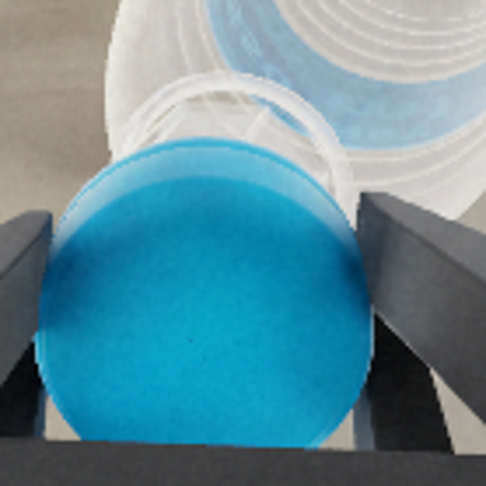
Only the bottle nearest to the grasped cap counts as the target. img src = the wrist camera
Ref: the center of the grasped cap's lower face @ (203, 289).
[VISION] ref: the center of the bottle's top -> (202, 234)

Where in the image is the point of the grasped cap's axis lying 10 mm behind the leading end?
(203, 327)

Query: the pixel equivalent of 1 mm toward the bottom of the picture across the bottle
7.9

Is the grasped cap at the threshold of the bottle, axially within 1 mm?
no

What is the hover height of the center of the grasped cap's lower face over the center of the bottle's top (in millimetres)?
22

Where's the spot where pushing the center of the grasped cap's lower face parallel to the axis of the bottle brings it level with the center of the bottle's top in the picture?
(253, 209)

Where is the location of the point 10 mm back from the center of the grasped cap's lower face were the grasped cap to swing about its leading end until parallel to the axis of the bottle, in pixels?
(177, 331)

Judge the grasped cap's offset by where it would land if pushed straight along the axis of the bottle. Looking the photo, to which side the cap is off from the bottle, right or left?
Right

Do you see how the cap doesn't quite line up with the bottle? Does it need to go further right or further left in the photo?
It needs to go further left.

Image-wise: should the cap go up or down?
Down

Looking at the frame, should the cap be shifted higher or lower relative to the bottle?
Lower

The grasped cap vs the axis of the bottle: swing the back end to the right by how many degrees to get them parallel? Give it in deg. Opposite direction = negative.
-15
